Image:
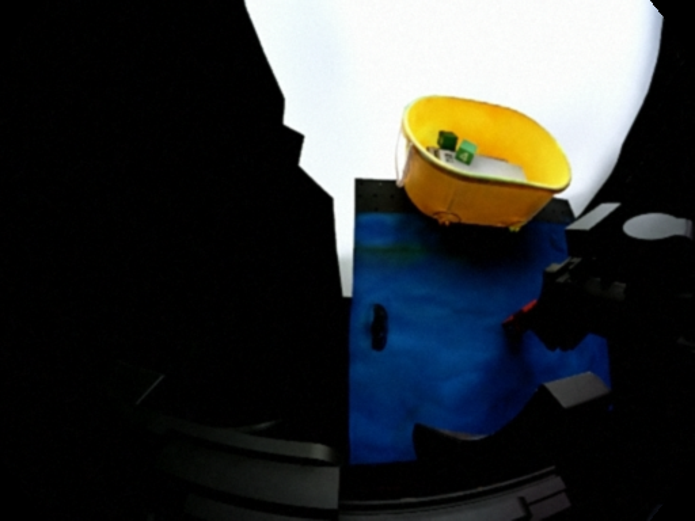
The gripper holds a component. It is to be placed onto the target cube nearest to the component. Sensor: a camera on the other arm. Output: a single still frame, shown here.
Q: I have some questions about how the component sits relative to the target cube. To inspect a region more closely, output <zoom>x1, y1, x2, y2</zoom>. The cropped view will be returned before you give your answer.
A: <zoom>450, 260, 590, 400</zoom>
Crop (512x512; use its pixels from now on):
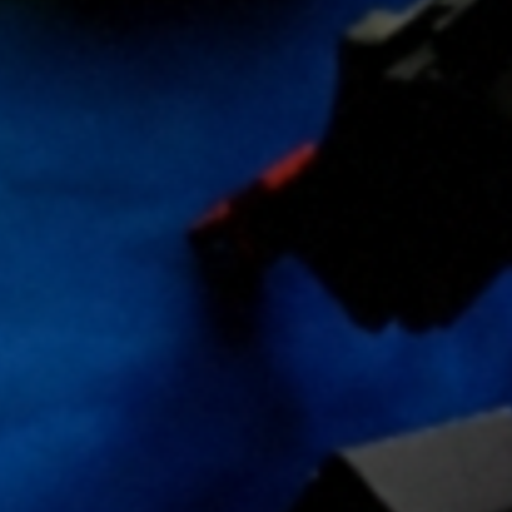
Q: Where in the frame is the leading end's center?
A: (268, 217)
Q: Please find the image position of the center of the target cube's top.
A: (261, 226)
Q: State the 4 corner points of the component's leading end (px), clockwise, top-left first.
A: (225, 202), (274, 170), (310, 232), (261, 267)
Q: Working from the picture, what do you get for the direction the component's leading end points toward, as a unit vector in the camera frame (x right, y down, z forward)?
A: [0.05, 0.49, 0.87]
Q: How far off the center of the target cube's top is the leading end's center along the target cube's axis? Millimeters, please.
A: Can't tell exactly from this far: probably 0 to 13 mm. A closer look would settle it.
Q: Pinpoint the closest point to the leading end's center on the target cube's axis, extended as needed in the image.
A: (267, 223)
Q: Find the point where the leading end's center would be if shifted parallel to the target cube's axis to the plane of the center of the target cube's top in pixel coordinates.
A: (262, 220)
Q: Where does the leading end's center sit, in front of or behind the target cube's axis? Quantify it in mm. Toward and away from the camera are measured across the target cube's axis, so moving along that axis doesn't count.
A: Unclear from this view: somewhere between 1.0 mm in front and 10.0 mm behind. I'd look again from closer, or from another side.
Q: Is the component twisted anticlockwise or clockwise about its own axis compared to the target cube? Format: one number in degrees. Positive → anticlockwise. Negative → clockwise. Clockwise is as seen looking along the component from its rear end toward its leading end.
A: -6
